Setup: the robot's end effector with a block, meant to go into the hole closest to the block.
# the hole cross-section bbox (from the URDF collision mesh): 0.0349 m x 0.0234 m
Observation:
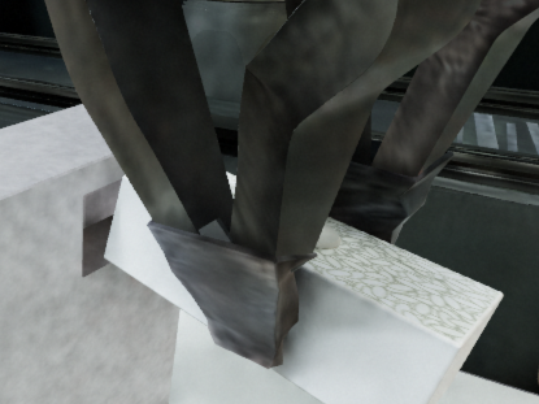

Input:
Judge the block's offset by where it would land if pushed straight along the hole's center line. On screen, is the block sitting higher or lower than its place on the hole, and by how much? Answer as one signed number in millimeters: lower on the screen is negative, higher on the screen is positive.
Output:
+4.2 mm

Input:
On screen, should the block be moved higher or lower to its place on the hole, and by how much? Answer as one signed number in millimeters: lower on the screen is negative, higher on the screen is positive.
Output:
-4.2 mm

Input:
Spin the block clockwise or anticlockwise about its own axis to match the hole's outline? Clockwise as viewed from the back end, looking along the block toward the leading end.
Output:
anticlockwise

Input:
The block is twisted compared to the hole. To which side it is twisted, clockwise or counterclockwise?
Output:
Clockwise

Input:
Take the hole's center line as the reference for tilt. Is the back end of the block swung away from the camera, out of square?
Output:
Yes

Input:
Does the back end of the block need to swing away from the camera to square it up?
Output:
No

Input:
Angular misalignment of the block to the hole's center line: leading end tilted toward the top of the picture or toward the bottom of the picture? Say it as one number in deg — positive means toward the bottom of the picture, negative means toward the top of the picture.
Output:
-2

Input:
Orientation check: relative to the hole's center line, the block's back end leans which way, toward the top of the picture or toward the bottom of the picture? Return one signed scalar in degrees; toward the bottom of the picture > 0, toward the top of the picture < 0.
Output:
+2

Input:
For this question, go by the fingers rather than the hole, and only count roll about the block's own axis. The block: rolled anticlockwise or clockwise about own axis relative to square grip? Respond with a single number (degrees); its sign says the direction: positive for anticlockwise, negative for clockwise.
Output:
-11

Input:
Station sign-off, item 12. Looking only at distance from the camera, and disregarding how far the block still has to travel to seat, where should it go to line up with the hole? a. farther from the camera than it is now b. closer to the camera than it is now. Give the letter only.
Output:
b

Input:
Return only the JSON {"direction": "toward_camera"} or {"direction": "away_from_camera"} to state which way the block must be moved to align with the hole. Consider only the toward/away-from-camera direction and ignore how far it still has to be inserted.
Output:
{"direction": "toward_camera"}

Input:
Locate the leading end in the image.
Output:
(155, 207)

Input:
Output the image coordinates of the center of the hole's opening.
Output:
(132, 214)

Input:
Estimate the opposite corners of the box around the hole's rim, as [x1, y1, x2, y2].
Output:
[82, 153, 179, 278]

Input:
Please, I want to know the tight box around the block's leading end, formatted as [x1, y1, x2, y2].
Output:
[102, 161, 203, 257]

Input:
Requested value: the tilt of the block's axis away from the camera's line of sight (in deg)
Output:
59°

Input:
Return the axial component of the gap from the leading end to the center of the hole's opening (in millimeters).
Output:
1.3 mm

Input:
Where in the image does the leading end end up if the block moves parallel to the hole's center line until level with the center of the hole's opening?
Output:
(151, 205)

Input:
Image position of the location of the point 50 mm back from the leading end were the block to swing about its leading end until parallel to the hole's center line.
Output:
(347, 296)
